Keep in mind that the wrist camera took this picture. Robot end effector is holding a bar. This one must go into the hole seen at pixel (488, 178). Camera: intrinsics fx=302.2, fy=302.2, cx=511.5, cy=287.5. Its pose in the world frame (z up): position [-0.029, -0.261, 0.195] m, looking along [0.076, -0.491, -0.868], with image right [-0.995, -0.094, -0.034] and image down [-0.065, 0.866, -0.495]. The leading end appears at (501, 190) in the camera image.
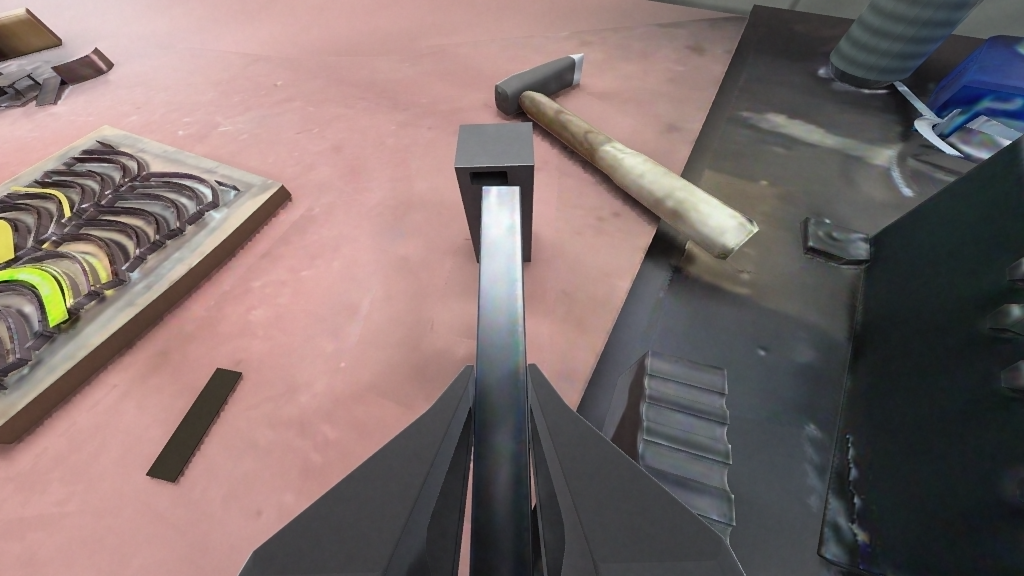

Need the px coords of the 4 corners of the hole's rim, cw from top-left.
(468, 172), (507, 170), (508, 184), (471, 185)
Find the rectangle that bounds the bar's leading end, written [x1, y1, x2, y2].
[481, 184, 520, 195]
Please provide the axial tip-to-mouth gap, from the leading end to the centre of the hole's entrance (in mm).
13.8 mm
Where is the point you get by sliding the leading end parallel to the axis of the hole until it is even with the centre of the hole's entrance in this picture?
(501, 172)
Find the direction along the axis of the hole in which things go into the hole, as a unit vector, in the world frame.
[0.10, -1.00, 0.00]
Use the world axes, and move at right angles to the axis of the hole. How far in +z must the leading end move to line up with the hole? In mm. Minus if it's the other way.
-3.7
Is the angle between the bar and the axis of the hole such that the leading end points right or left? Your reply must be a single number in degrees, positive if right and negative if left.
-1
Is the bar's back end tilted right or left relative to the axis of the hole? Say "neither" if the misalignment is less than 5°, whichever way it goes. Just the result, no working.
neither
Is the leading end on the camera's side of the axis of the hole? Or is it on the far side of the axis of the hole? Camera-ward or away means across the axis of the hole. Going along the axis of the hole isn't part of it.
Camera's side
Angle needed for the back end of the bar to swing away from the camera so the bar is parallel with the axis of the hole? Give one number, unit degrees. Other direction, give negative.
-6
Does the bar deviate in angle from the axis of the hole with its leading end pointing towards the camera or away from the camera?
Towards
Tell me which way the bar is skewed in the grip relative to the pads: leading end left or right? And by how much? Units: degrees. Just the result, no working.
0°
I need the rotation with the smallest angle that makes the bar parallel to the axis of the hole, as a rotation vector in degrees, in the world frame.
[6, 1, 0]
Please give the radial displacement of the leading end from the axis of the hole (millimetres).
8.3 mm
